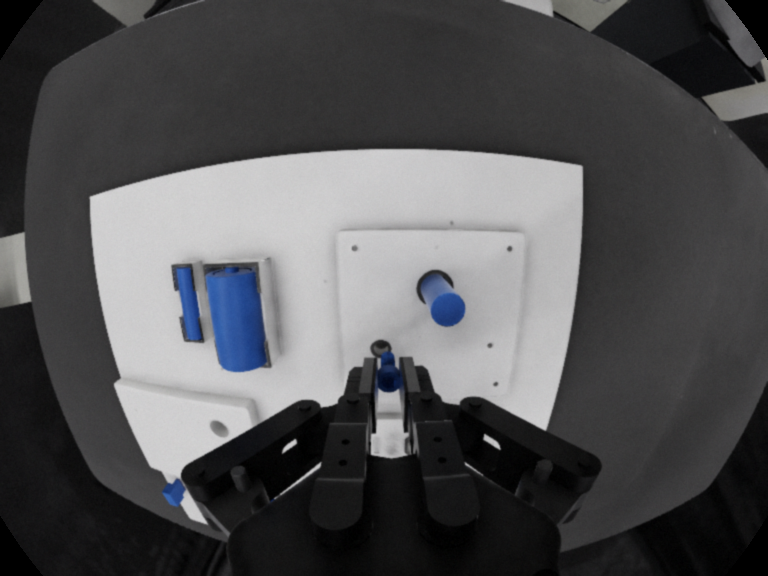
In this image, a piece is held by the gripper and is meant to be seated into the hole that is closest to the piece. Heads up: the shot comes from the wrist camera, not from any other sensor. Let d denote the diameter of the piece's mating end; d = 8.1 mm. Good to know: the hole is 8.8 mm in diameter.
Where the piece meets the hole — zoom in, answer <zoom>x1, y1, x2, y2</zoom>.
<zoom>350, 300, 450, 400</zoom>
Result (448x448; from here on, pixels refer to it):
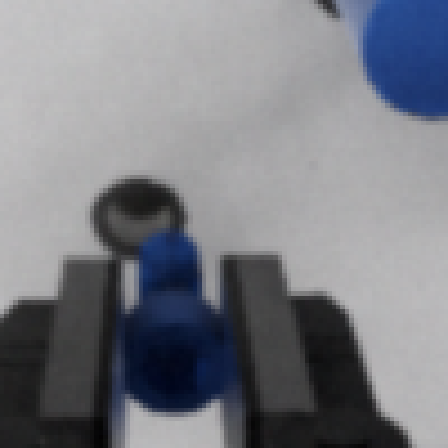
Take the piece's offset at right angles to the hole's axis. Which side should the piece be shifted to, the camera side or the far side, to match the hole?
The camera side, 1.9 mm.
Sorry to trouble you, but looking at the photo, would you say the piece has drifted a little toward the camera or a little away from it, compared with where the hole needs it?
away
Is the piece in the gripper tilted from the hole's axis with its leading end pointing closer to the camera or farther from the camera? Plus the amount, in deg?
Closer, 1°
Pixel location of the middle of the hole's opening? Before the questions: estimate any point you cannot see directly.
(139, 220)
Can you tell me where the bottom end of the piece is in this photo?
(169, 257)
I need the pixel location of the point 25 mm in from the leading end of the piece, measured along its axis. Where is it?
(171, 355)
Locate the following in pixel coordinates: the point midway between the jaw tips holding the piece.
(173, 357)
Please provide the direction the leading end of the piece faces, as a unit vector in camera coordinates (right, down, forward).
[0.00, -0.24, 0.97]
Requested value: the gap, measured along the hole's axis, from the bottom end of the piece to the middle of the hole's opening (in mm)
7.4 mm
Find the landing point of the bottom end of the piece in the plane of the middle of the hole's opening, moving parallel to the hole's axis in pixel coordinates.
(168, 233)
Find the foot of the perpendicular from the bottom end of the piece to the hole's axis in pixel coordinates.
(138, 244)
